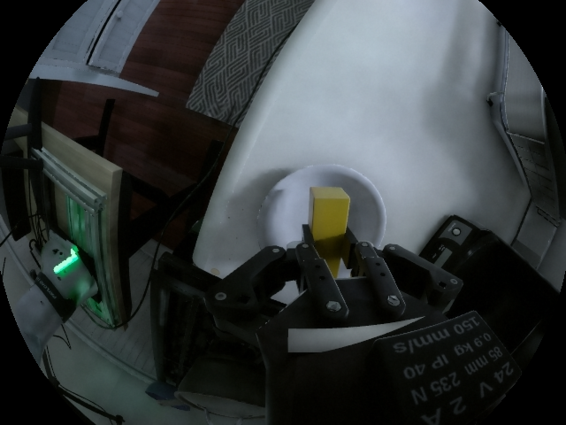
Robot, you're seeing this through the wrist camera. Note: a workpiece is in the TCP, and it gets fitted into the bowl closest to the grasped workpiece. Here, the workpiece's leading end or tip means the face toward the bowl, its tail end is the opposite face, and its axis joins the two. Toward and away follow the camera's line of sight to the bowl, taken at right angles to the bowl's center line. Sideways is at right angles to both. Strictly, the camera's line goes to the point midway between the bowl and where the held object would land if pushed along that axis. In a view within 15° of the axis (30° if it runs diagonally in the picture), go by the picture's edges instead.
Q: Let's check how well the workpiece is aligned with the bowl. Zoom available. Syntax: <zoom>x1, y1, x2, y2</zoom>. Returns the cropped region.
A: <zoom>220, 120, 450, 350</zoom>
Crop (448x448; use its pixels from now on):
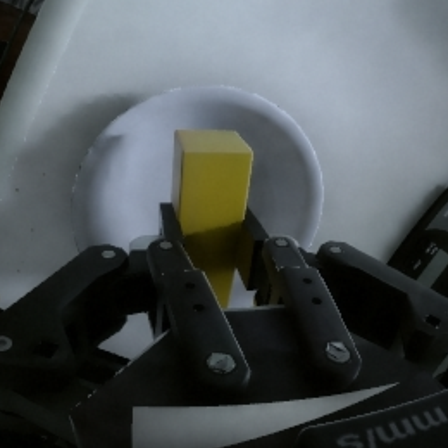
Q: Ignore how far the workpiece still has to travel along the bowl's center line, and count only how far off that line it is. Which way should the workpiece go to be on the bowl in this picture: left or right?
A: right
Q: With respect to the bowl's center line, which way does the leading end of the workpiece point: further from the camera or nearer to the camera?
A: nearer
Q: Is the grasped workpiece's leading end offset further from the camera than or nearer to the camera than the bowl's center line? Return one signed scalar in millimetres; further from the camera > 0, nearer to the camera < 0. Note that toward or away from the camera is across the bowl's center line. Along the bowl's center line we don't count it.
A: -13.4
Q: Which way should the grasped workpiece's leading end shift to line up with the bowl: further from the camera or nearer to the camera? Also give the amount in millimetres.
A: 13.4 mm further
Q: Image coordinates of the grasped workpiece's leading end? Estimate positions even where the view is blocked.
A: [198, 215]
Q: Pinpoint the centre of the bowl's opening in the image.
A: [203, 219]
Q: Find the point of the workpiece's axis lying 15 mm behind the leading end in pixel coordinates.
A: [204, 232]
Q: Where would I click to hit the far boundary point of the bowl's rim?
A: [234, 306]
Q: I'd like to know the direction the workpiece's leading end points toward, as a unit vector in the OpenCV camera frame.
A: [0.01, -0.40, 0.92]
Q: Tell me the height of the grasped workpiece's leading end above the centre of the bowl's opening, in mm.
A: 19.5
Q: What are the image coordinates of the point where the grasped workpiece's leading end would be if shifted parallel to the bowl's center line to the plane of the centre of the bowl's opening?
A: [192, 198]
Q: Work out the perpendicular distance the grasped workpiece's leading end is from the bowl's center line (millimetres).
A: 13.5
